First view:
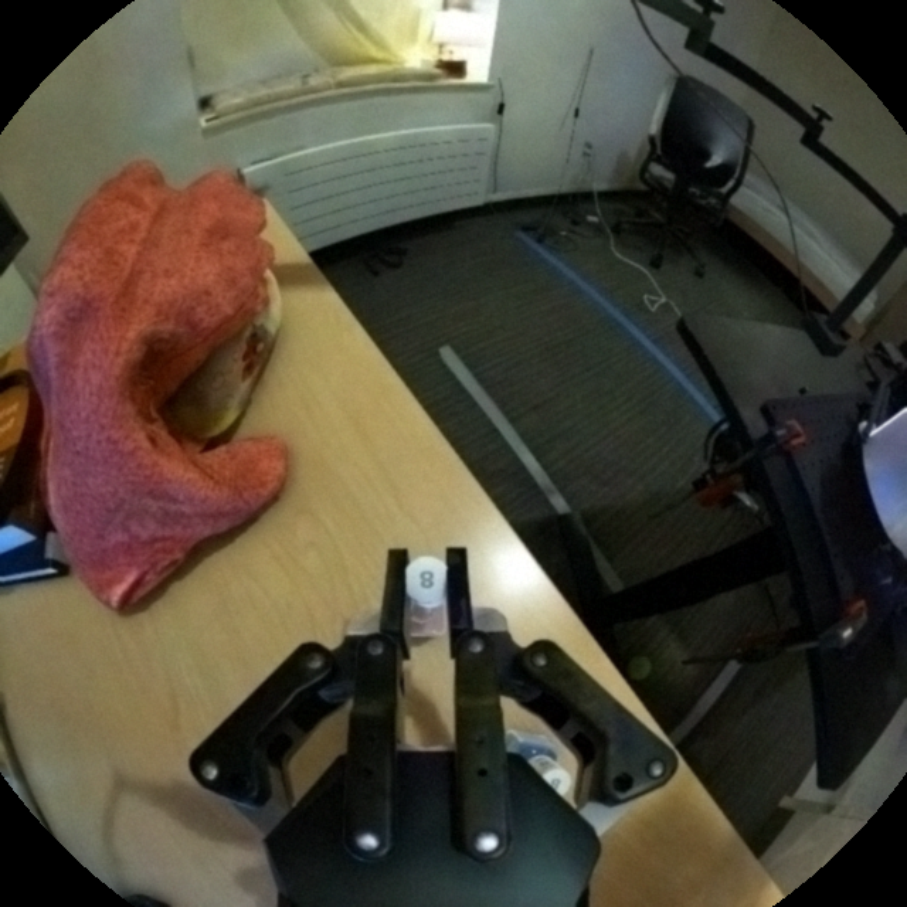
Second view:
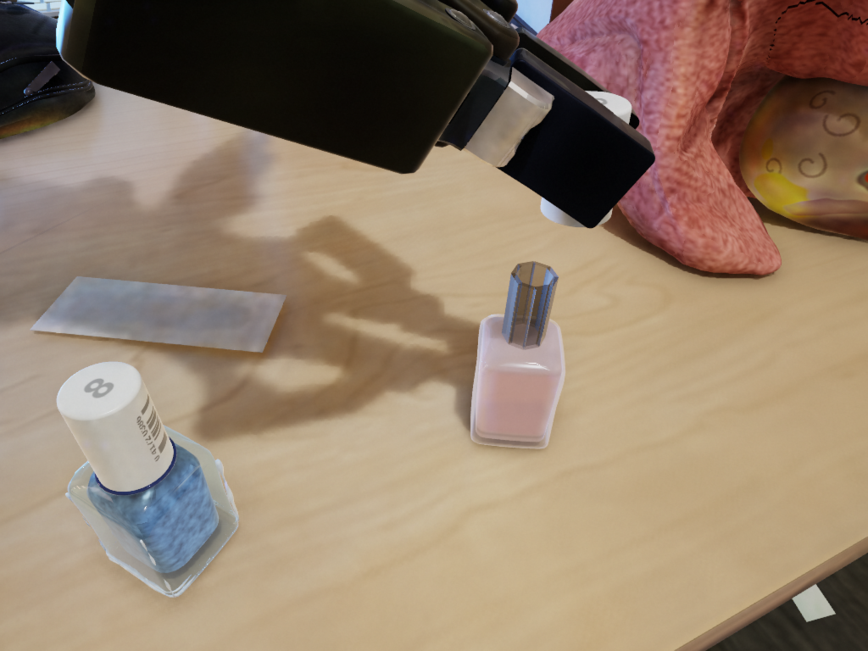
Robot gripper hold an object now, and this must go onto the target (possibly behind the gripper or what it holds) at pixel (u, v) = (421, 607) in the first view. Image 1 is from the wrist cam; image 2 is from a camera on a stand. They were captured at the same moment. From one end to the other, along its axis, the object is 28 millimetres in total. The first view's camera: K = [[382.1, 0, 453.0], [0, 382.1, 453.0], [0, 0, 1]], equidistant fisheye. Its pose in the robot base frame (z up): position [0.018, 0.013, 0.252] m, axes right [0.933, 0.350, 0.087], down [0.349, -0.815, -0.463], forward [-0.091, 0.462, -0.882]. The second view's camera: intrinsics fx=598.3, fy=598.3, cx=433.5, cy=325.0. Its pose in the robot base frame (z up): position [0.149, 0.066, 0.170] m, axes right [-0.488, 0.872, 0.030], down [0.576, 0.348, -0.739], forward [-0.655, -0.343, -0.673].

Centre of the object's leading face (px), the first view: (429, 586)
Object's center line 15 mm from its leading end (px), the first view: (428, 583)
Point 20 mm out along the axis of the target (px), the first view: (421, 603)
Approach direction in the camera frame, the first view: [-0.09, 0.46, 0.88]
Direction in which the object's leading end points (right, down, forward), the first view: [-0.02, 0.43, 0.90]
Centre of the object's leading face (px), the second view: (575, 210)
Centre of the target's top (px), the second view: (534, 275)
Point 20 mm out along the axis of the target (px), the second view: (545, 215)
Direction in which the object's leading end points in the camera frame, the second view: [0.00, 0.78, 0.62]
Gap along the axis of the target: 24.1 mm
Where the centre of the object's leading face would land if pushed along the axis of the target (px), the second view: (559, 284)
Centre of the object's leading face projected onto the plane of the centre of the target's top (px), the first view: (428, 593)
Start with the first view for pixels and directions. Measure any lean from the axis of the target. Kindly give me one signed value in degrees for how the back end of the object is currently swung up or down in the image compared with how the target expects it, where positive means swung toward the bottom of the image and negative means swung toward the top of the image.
+2°
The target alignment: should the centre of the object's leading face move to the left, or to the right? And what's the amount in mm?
Left, 3.2 mm
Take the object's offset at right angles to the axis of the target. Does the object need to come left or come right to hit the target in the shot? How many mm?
Left, 3.2 mm
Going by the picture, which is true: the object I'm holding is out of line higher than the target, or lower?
higher
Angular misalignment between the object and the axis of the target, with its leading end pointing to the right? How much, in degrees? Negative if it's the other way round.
4
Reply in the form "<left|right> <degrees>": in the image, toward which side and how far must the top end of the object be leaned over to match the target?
right 4
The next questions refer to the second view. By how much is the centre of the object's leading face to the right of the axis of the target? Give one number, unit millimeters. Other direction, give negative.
7.3
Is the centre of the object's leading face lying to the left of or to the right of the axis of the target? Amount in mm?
Right, 7.3 mm
